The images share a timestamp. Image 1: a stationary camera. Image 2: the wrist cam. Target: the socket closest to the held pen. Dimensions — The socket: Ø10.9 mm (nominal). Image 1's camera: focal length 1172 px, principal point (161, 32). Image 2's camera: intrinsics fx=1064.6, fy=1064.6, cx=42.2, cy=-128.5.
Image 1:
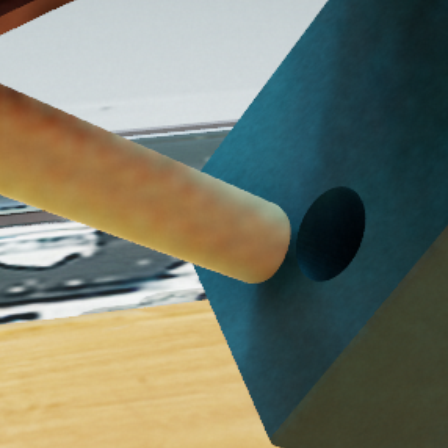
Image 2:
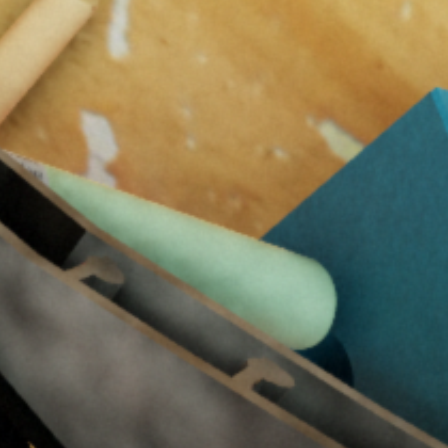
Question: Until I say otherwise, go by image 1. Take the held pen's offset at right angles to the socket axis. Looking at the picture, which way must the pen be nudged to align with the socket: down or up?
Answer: Up

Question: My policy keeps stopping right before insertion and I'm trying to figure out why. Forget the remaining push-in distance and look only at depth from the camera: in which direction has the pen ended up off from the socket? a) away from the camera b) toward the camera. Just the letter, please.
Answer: a

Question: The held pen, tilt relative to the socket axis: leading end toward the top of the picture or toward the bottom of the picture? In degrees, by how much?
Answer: 1 degree up

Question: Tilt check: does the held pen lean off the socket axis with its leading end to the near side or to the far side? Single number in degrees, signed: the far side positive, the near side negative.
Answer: -5
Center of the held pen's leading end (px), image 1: (269, 246)
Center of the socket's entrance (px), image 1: (329, 233)
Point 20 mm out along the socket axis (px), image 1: (188, 169)
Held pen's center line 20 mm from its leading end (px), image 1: (120, 187)
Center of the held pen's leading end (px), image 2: (310, 305)
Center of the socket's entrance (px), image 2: (318, 384)
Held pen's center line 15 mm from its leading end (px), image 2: (197, 270)
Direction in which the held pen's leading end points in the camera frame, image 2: [0.86, 0.38, 0.35]
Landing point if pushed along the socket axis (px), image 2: (325, 308)
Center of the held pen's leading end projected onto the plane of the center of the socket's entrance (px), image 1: (283, 252)
